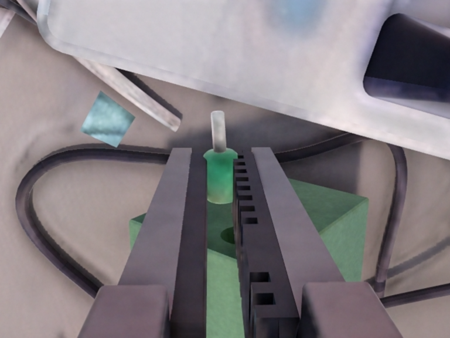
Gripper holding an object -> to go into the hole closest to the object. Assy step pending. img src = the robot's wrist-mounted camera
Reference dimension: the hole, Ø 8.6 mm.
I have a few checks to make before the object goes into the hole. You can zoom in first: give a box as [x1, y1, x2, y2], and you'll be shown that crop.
[130, 60, 340, 270]
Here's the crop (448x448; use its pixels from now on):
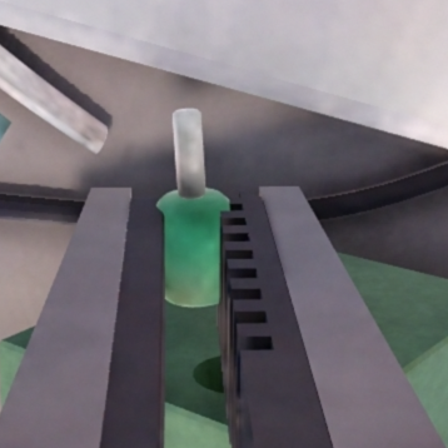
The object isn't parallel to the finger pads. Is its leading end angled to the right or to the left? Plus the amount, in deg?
Right, 4 degrees
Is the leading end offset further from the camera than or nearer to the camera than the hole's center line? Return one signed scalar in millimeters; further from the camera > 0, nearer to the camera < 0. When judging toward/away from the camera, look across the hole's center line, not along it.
-4.6
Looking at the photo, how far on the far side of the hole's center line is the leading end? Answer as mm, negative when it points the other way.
-4.6
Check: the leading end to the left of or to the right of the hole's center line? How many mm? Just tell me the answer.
Left, 3.7 mm
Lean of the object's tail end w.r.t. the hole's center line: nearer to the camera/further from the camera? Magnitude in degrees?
0 degrees
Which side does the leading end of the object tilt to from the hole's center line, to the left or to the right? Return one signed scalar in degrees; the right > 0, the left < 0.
4
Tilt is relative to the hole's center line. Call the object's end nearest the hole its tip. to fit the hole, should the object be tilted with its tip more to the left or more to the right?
left
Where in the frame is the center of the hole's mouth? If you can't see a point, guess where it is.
x=238, y=373
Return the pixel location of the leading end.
x=198, y=294
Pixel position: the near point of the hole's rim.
x=238, y=394
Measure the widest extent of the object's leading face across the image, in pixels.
78 px
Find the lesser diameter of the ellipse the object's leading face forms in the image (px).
29 px
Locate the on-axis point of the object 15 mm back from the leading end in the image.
x=187, y=129
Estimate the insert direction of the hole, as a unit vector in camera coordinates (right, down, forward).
[0.00, 0.95, 0.32]
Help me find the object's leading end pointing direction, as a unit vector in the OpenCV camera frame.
[0.06, 0.95, 0.32]
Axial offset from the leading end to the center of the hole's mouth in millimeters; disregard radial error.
9.9 mm
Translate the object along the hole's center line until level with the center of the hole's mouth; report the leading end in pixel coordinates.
x=198, y=395
